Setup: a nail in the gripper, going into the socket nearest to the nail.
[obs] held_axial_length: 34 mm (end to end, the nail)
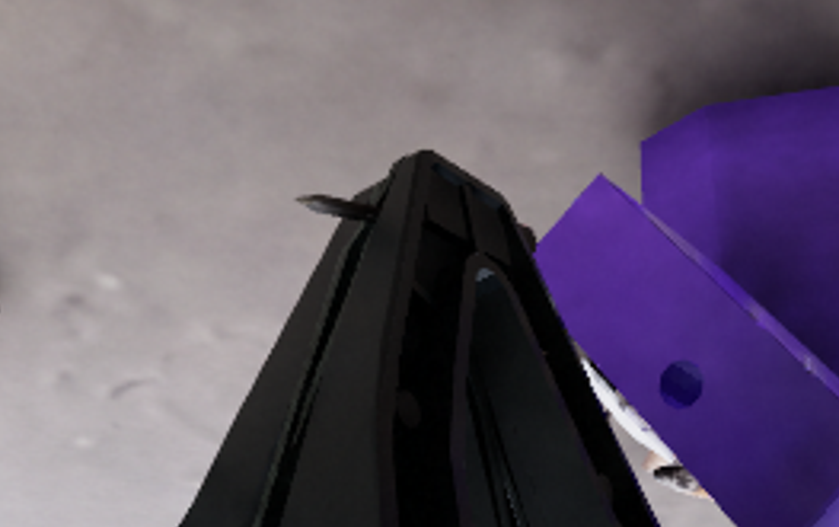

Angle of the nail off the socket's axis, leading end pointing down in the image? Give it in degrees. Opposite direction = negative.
-12
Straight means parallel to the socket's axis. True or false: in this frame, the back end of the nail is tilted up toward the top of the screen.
False
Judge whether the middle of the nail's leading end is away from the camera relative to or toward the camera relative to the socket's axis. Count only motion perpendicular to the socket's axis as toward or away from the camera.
away
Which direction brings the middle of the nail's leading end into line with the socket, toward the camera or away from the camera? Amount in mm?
6.4 mm toward
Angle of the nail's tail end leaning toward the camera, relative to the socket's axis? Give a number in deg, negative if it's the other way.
9
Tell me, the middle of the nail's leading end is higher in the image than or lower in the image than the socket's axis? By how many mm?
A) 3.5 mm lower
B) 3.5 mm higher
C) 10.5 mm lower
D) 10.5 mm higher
B
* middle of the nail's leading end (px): [520, 244]
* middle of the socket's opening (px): [681, 384]
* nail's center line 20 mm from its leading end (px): [400, 219]
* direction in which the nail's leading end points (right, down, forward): [0.55, 0.23, 0.81]
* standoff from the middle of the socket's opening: 30.4 mm
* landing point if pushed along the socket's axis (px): [657, 334]
